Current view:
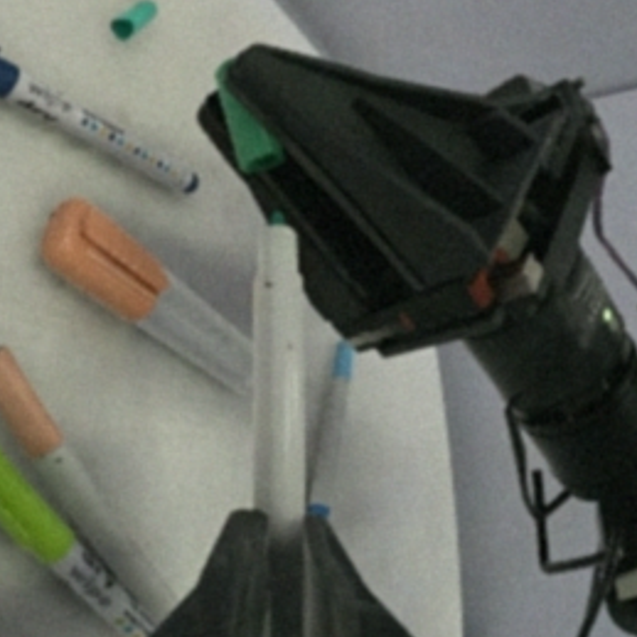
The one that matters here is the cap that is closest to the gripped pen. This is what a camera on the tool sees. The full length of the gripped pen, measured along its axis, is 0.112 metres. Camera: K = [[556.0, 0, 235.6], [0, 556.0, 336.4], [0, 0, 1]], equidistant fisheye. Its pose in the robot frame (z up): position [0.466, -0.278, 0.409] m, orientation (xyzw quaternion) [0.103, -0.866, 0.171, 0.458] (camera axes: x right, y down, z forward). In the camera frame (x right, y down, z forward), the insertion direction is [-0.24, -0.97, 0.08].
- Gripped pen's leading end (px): [277, 211]
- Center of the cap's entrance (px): [263, 163]
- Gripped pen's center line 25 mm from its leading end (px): [278, 301]
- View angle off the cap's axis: 69°
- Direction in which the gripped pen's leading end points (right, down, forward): [0.01, -0.96, 0.28]
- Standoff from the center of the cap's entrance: 13.6 mm
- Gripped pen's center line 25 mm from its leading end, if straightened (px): [302, 303]
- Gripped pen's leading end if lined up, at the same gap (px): [276, 210]
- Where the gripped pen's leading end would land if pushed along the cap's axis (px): [263, 165]
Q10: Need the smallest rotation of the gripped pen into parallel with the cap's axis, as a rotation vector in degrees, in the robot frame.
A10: [6, 2, 17]
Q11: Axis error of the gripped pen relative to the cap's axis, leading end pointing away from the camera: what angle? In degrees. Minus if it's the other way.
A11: 14
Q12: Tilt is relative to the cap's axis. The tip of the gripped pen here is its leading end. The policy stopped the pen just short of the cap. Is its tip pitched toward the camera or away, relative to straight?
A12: Its tip is pitched away from the camera.
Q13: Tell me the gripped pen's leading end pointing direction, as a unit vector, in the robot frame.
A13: [0.10, -0.99, 0.06]
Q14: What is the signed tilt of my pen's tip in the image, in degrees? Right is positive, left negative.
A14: 13°
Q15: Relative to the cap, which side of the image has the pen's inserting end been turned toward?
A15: Right
